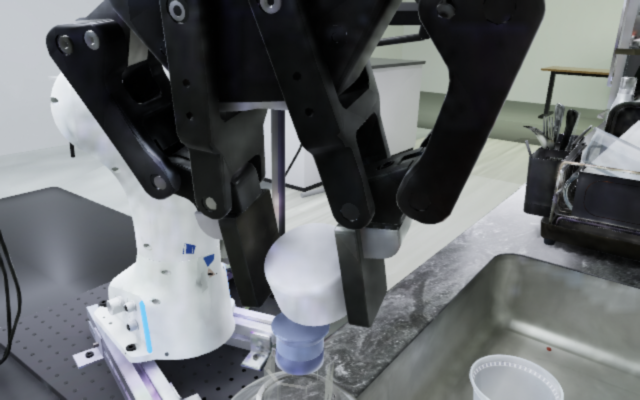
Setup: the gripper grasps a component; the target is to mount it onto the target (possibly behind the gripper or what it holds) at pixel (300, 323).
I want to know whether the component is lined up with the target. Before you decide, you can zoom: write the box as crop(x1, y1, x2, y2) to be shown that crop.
crop(240, 220, 400, 380)
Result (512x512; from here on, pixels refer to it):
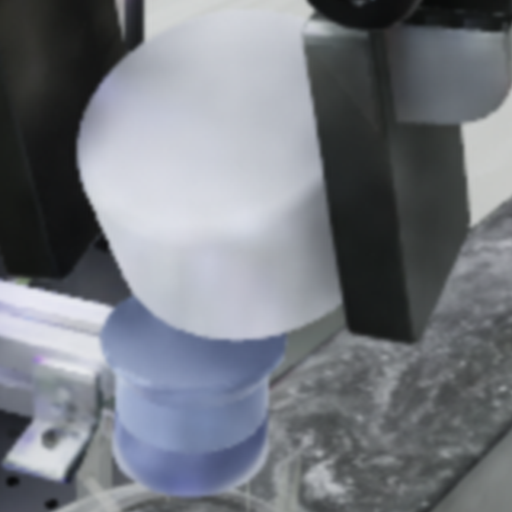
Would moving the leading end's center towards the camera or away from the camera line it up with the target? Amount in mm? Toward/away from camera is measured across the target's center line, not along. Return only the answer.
5 mm towards
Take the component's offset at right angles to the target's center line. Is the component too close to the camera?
No.
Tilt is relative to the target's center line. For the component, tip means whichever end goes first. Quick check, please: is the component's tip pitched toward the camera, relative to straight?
No
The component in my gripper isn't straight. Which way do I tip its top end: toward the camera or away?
Away from the camera.
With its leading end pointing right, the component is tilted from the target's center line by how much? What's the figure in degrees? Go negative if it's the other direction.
14
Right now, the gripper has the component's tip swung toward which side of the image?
Right
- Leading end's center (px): (256, 215)
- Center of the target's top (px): (193, 331)
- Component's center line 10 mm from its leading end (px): (235, 159)
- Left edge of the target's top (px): (98, 329)
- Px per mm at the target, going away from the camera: 5.2
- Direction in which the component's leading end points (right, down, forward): [0.22, 0.72, 0.66]
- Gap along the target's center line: 12 mm
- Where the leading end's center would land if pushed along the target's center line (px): (254, 305)
